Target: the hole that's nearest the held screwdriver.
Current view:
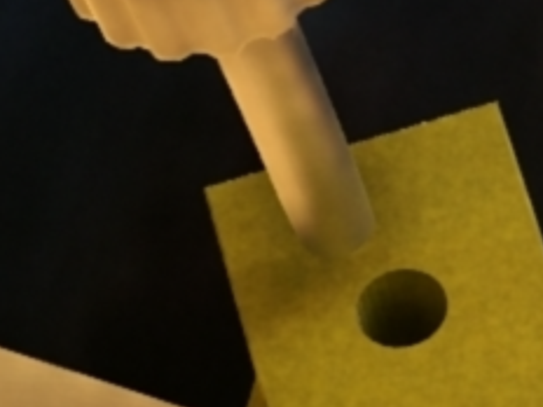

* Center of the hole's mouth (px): (401, 308)
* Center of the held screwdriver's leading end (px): (335, 225)
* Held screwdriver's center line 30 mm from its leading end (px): (269, 67)
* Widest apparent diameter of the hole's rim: 93 px
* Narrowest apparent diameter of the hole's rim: 77 px
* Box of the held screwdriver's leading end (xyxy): [297, 192, 374, 259]
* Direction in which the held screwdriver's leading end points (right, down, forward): [0.22, 0.52, 0.83]
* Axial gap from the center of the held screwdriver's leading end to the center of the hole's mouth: 6.8 mm
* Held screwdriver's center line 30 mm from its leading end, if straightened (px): (287, 60)
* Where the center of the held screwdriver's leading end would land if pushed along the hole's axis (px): (346, 260)
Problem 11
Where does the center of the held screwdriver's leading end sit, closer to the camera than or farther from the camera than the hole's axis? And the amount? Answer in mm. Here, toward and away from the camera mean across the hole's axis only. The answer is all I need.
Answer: Farther, 7.1 mm
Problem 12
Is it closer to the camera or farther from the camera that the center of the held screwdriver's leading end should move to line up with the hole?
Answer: Closer
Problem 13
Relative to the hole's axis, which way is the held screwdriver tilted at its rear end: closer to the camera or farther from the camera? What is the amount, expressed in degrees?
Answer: 0°
